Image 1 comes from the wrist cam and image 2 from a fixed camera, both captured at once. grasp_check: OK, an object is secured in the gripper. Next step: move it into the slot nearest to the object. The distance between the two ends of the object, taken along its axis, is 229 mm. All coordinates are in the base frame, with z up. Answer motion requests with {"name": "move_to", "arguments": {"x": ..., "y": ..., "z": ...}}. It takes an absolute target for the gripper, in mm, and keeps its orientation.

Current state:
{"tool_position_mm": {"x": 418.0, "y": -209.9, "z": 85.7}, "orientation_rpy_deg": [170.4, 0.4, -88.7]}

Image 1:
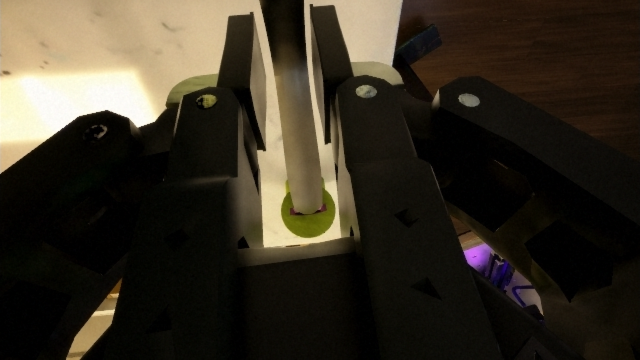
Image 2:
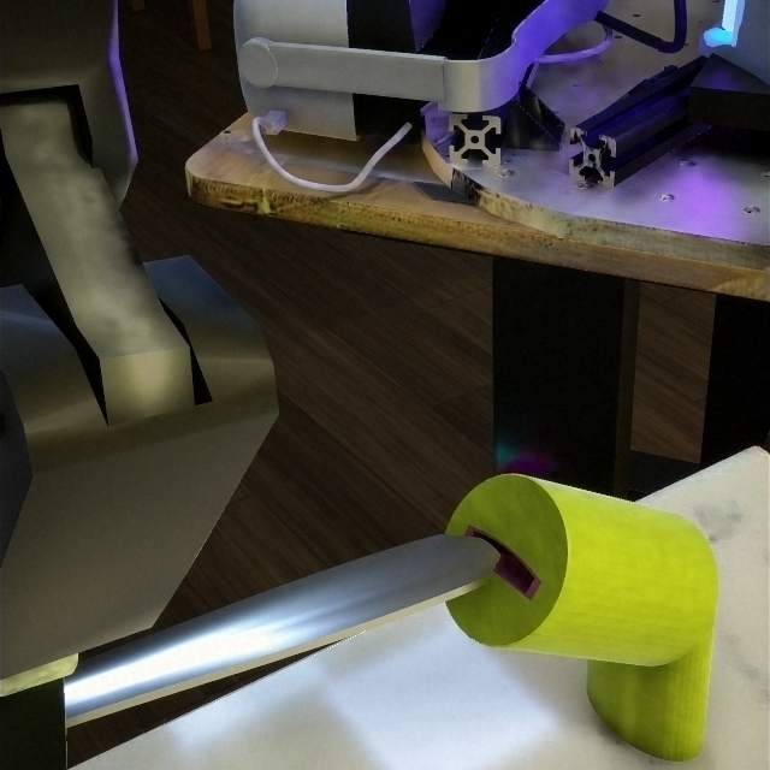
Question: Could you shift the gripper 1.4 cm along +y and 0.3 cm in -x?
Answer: {"name": "move_to", "arguments": {"x": 415.0, "y": -195.9, "z": 85.7}}
